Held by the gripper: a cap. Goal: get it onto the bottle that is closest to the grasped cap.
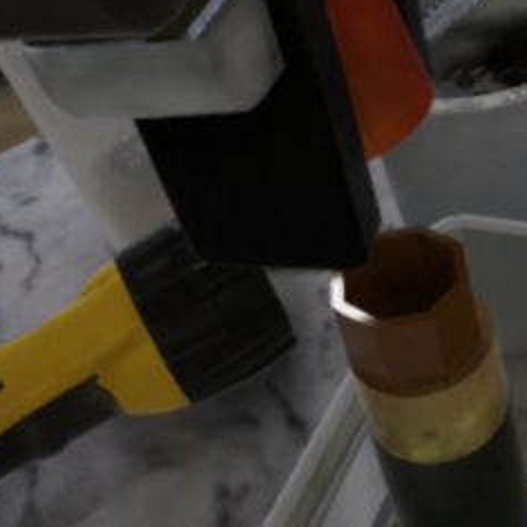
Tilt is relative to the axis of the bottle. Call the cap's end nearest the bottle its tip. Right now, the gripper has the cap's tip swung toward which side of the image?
Right
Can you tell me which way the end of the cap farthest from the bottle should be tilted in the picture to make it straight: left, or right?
Right
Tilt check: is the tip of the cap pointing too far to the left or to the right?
right
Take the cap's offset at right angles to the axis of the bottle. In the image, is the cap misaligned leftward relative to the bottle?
Yes
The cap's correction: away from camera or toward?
Toward the camera.
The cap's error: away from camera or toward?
Away from the camera.
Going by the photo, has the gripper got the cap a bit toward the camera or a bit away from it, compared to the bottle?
A bit away from the camera, 5.6 mm.
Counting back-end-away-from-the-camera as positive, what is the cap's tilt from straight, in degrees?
3.5 degrees
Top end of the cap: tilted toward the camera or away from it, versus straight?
Away
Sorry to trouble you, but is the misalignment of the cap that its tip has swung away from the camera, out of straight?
No
